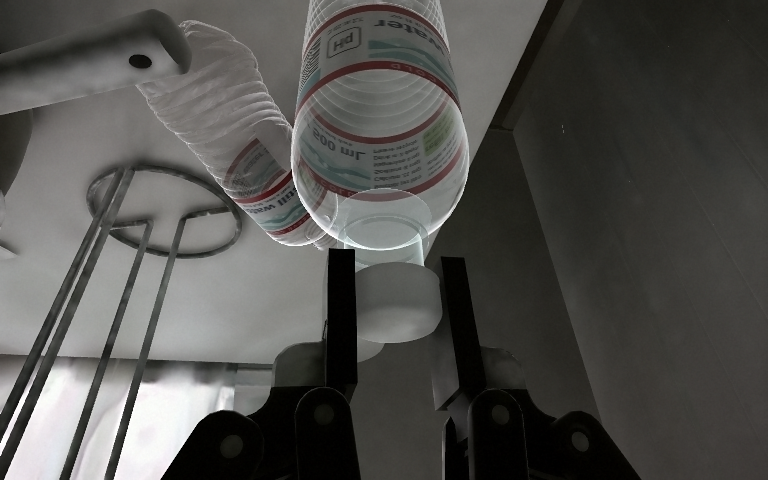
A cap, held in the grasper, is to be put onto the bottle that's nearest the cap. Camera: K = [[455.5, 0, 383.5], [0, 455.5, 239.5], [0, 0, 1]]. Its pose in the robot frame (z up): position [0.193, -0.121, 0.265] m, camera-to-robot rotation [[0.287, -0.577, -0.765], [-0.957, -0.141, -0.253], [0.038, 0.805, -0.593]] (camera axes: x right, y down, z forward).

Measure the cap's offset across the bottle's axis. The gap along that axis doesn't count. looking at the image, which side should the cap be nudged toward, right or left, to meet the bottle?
left
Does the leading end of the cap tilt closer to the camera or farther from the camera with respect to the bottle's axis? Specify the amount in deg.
0°
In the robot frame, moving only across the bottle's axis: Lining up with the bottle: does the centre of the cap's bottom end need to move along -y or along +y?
+y
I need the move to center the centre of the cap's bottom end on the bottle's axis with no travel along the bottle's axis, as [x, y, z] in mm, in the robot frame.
[-0.3, 2.2, 0.0]
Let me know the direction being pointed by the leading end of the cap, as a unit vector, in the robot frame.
[-0.01, 0.01, -1.00]
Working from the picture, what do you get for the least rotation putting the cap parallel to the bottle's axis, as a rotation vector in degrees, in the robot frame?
[0, 0, 0]
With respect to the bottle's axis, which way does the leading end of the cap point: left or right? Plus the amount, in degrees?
Left, 1°
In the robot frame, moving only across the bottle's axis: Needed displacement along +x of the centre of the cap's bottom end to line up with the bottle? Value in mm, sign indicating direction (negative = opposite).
0
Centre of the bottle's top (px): (383, 245)
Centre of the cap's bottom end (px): (392, 288)
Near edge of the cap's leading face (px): (391, 262)
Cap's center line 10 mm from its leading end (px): (394, 319)
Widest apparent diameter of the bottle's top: 93 px
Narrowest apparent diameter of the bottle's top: 54 px
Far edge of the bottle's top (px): (384, 270)
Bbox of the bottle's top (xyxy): [336, 216, 429, 270]
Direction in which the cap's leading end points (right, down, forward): [-0.05, -0.80, 0.59]
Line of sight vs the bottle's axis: 54°
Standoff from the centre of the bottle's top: 15 mm
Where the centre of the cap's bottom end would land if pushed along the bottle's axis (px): (390, 245)
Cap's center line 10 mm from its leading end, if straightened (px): (394, 320)
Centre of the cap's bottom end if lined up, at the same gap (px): (385, 288)
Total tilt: 1°
